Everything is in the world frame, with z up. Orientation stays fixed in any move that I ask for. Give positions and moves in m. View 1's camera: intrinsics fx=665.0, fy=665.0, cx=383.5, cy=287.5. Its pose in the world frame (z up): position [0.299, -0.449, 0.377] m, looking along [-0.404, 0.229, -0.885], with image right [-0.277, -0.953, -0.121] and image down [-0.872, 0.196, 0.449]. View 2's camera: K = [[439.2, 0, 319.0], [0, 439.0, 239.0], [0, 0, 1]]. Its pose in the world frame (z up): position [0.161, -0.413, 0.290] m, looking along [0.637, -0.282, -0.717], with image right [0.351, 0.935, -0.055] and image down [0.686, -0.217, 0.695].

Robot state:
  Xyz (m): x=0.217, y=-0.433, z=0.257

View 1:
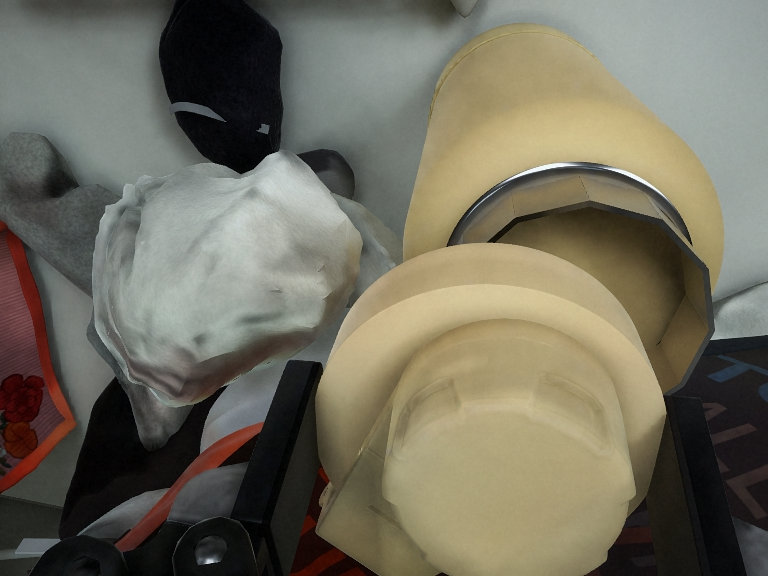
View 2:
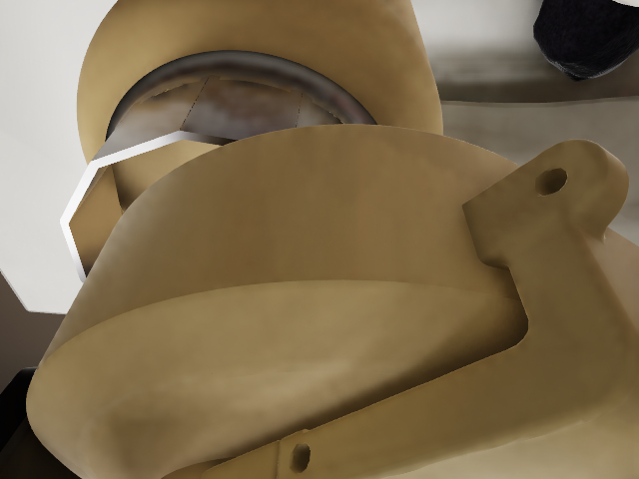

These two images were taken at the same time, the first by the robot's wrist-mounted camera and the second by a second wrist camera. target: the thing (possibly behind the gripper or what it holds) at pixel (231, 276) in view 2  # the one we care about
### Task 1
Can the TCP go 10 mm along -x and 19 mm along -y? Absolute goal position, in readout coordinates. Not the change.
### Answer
x=0.207, y=-0.452, z=0.257
